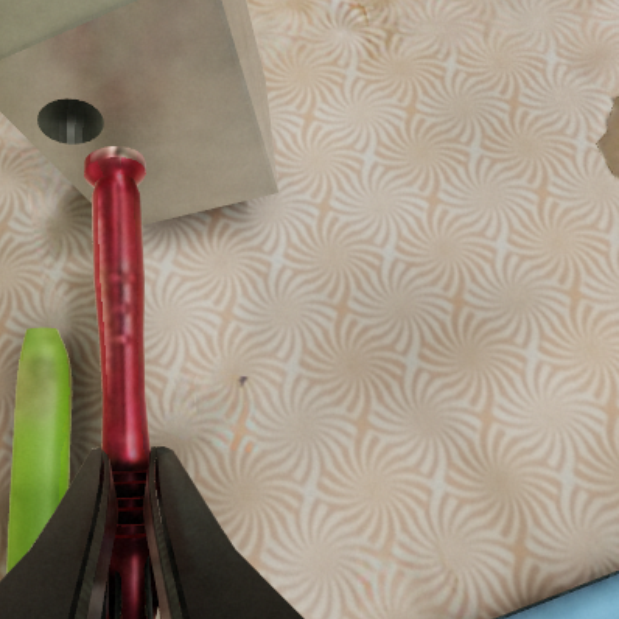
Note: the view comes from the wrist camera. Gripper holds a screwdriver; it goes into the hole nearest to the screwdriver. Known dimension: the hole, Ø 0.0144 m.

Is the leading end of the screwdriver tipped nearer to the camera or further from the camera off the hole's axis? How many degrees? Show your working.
If it were straight, the screwdriver would be seen about 55° from end-on
It's seen about 57° from end-on
Its rear end leans 57 - 55 = 2° further from the camera, so its leading end points nearer to the camera
So: nearer, 2°
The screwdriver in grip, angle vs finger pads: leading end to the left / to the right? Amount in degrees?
0°
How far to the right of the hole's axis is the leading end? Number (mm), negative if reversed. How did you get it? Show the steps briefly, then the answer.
Leading end at (114, 160), hole at (70, 122)
Gap along the axis ≈ 8.1 mm
Pushed straight in, it lands at (114, 129)
Its miss has a component of 43.4 px to the right
Scale that way ≈ 4.53 px/mm
Offset = 43.4 / 4.53 = 9.6 mm
So: +9.6
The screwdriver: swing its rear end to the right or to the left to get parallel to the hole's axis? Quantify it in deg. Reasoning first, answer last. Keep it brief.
Leading end at (114, 160)
50 mm back along its center line: (123, 387)
If it were straight, that would be at (117, 386)
The difference has a component of 6.9 px to the right
At about 5.16 px/mm, that's 6.9 / 5.16 = 1.3 mm
Its rear end leans asin(1.3 / 50) = 1° that way, so its leading end points to the left
So: left, 1°
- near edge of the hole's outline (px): (69, 98)
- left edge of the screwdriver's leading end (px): (83, 160)
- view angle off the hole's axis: 51°
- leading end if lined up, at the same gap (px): (70, 154)
